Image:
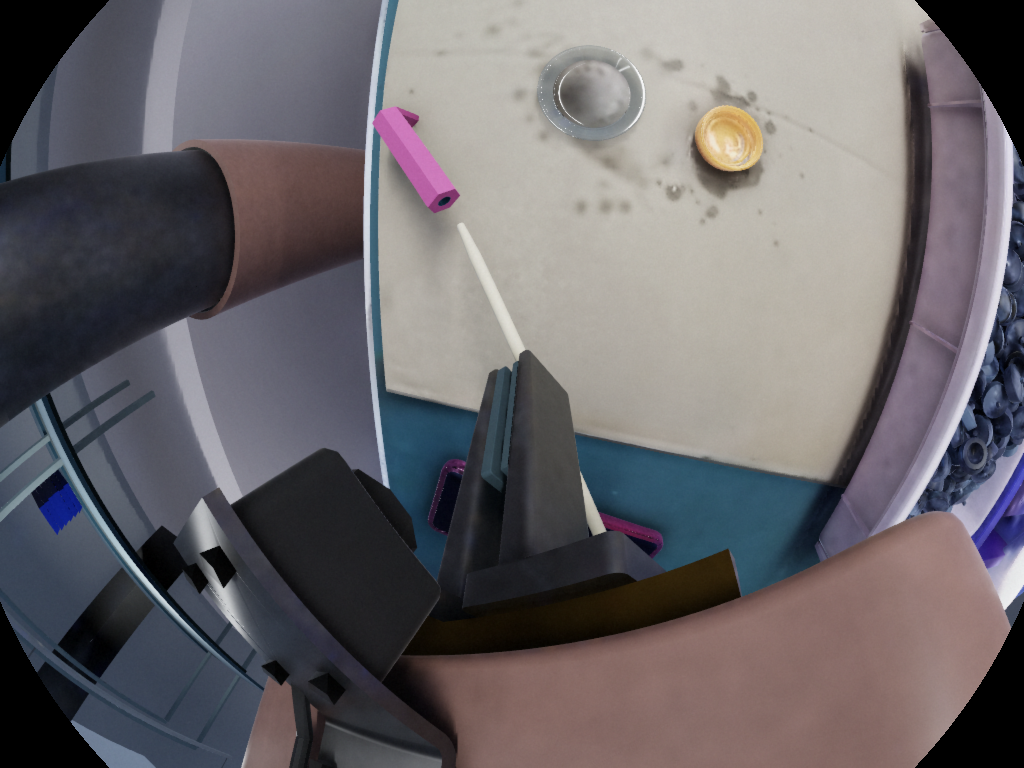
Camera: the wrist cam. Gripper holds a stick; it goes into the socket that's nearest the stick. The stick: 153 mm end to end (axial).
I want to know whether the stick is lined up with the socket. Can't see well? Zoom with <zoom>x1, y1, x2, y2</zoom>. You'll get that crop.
<zoom>400, 180, 500, 280</zoom>
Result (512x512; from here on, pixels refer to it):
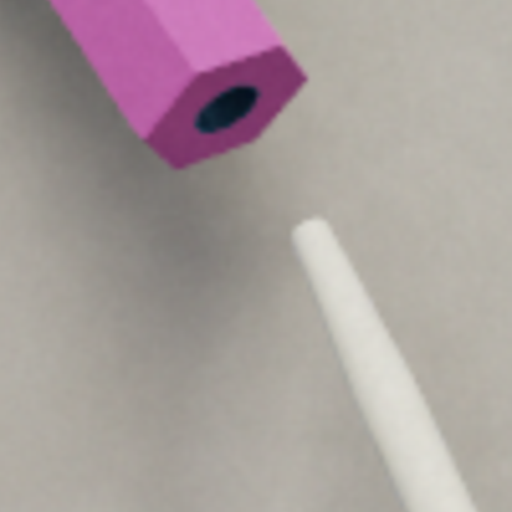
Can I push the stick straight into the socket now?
No. Swing the stick's rear end 6 degrees to the right and 16 degrees further from the camera, pivoting on its leading end. Move the stick 1.7 mm further from the camera. Then push it straight in.
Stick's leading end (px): (308, 229)
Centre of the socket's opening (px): (227, 108)
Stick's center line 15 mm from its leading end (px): (371, 364)
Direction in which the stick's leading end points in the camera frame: [-0.38, -0.89, 0.26]
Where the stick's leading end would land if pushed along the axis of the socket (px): (221, 101)
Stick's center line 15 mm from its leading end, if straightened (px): (404, 374)
